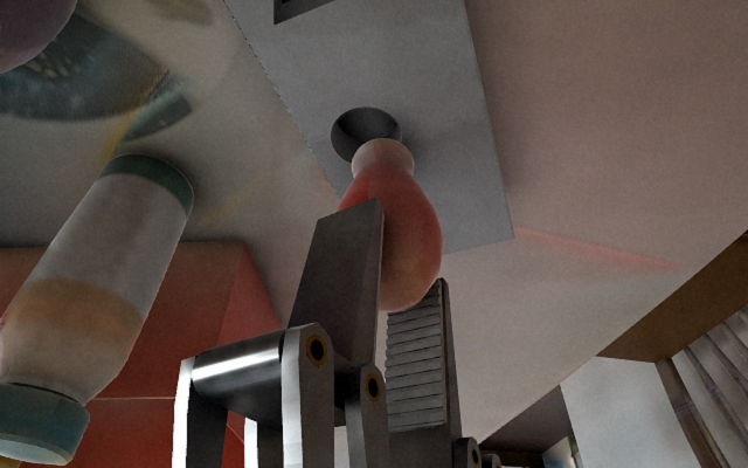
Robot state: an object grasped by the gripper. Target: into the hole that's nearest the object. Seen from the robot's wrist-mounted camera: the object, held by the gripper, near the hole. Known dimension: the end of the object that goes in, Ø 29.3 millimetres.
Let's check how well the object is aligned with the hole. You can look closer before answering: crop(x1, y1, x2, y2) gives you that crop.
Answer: crop(230, 60, 540, 370)
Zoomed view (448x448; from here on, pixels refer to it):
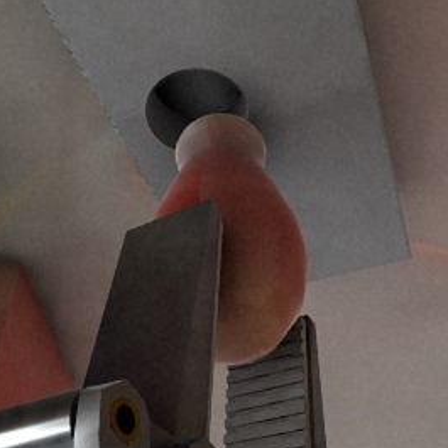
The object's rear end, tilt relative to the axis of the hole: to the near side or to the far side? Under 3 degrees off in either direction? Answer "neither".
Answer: neither
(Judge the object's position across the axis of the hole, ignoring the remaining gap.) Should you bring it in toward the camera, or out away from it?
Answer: In toward the camera
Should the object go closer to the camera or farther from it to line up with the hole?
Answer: Closer
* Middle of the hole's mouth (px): (196,114)
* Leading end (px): (220,148)
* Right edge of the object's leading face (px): (264,148)
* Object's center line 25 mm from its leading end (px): (222,203)
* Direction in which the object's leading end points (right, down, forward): [-0.01, -0.73, 0.68]
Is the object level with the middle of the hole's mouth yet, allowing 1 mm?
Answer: No
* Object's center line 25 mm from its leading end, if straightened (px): (221,203)
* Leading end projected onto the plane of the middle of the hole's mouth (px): (220,127)
